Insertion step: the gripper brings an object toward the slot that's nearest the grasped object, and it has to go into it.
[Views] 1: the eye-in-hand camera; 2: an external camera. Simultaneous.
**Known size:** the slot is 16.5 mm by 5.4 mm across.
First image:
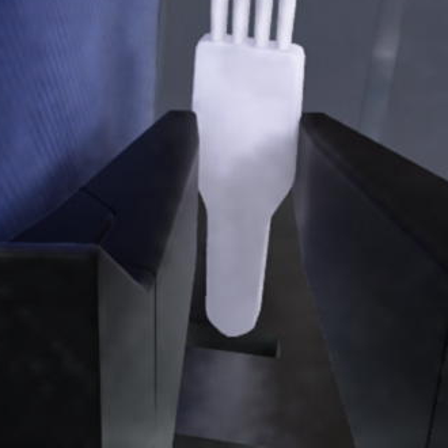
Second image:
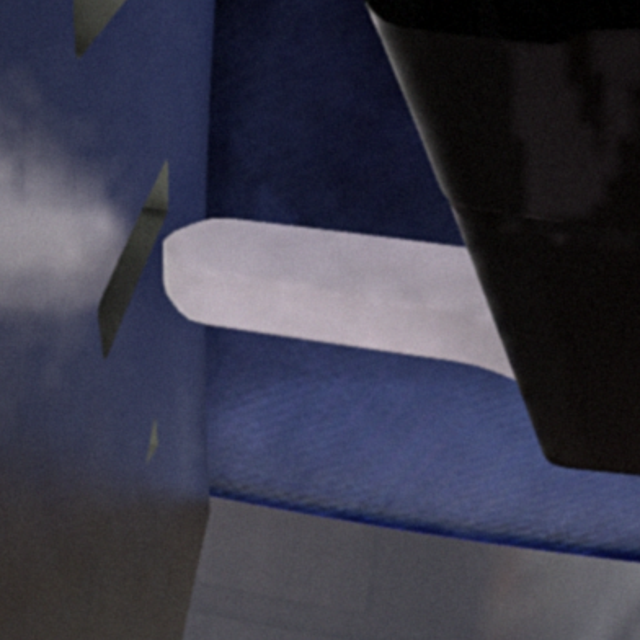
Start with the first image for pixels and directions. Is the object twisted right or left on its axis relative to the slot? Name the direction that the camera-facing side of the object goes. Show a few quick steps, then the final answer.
Across its leading end, its midline runs from (216, 325) to (247, 333)
Matched to the slot, that would run from (215, 327) to (248, 331)
So it's rolled about 11° left
Answer: Left
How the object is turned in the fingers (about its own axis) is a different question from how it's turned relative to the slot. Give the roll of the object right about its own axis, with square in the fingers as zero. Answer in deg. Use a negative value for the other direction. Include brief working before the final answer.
Across its leading end, its midline runs from (216, 325) to (247, 333)
Square in the fingers, that would run from (215, 328) to (248, 329)
So it's rolled about 19° left
Answer: -19
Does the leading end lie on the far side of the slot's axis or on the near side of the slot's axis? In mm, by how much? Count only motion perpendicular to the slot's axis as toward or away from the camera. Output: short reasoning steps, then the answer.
The first image: leading end at (231, 329), slot at (227, 339)
The second image: leading end at (163, 262), slot at (136, 253)
Let g be the gap along the axis, d the offset away from the first image's camera, and s the offset to the right in the first image
s ≈ 0.5 mm
In the first image it looks 1.6 mm out along the axis: 0.76 g + 0.65 d = 1.6
In the second image it looks 0.3 mm across the axis (down is positive): 0.71 d + 0.7 s = 0.3
Solving: g = 2.2 mm, d = -0.1 mm
Answer: 0.1 mm to the near side
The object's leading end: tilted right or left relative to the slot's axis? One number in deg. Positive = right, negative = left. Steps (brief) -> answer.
Leading end at (231, 329)
50 mm back along its center line: (250, 38)
If it were straight, that would be at (256, 34)
The difference has a component of 5.6 px left
At about 7.37 px/mm, that's 5.6 / 7.37 = 0.8 mm
Its tail end leans asin(0.8 / 50) = 1° that way, so its leading end points right
Answer: 1
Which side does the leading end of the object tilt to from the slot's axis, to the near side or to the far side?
Far side
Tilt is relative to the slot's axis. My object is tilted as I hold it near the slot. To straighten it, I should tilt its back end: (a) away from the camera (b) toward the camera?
a
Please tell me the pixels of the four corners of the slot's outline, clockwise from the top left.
(179, 321), (279, 335), (279, 358), (175, 344)
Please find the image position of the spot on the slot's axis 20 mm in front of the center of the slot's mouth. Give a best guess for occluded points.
(236, 233)
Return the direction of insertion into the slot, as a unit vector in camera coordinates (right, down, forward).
[-0.03, 0.94, 0.35]
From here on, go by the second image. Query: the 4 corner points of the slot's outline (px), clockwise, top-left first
(167, 156), (168, 211), (104, 364), (96, 308)
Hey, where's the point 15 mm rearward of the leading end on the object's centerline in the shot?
(372, 290)
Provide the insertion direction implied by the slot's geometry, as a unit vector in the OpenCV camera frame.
[-0.98, -0.17, -0.14]
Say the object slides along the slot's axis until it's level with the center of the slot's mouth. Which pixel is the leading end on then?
(134, 257)
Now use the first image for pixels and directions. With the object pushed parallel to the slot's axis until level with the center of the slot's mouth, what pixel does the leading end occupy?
(231, 340)
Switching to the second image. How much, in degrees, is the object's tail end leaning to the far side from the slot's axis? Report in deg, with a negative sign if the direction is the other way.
-1
